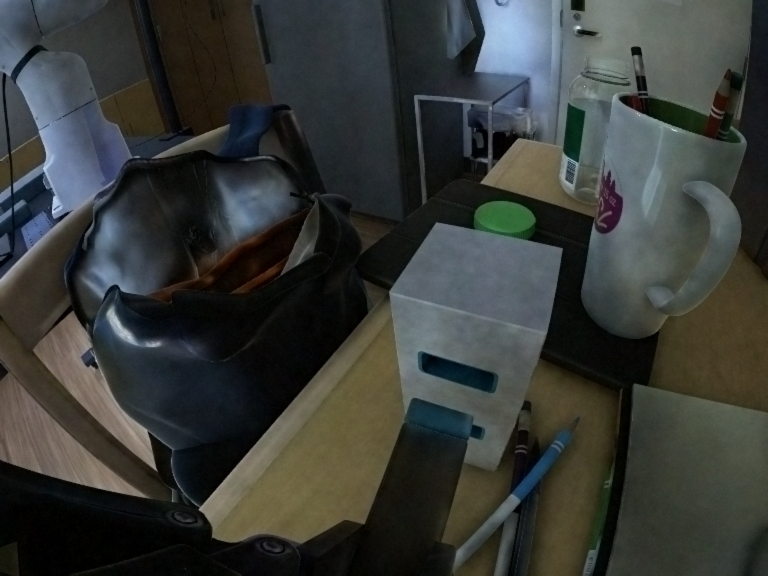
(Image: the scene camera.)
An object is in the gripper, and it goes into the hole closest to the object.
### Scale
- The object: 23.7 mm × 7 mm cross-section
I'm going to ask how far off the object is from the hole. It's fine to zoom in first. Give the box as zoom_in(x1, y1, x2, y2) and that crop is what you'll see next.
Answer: zoom_in(300, 276, 600, 576)
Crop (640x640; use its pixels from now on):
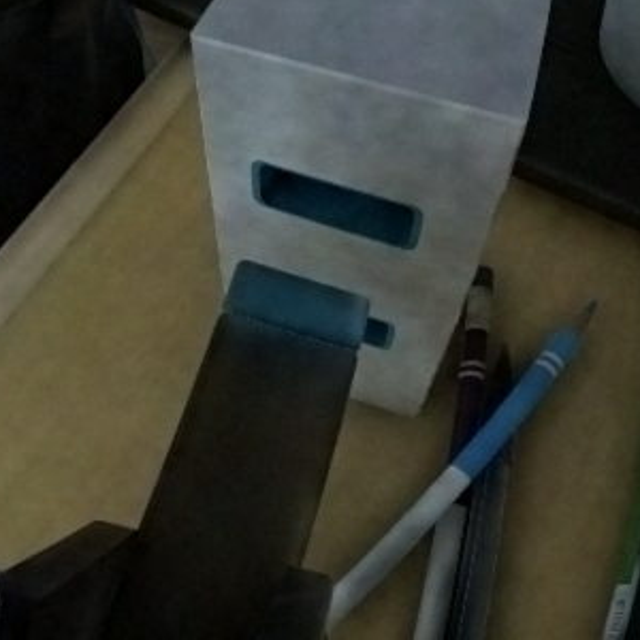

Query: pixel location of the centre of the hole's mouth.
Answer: [334, 206]

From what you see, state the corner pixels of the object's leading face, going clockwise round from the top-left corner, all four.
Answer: [240, 253], [374, 294], [363, 313], [234, 273]

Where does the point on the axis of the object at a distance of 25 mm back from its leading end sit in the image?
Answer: [263, 415]

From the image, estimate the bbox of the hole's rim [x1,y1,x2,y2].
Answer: [258, 162, 416, 248]

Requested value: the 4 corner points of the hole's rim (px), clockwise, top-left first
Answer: [258, 162], [416, 209], [407, 248], [260, 203]

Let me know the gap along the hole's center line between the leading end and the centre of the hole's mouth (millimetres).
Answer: 16.9

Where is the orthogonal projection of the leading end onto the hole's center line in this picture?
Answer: [300, 282]

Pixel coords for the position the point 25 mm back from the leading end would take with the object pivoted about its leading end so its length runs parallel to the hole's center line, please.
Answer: [242, 411]

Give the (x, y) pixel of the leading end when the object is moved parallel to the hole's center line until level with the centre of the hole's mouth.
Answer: [336, 208]

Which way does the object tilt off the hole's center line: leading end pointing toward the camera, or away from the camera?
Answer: Away

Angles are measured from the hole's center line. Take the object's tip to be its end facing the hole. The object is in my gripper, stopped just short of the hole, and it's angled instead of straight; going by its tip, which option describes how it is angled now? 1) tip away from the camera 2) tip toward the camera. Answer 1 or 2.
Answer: 1

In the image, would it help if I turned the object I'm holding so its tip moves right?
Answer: Yes

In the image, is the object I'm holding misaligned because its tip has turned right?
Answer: No

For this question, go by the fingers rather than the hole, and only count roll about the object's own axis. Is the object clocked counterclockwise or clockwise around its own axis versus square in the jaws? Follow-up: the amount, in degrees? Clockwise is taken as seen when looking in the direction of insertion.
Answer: 12.3° clockwise

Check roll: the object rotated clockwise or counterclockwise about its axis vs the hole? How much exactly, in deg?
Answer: 11.0° clockwise
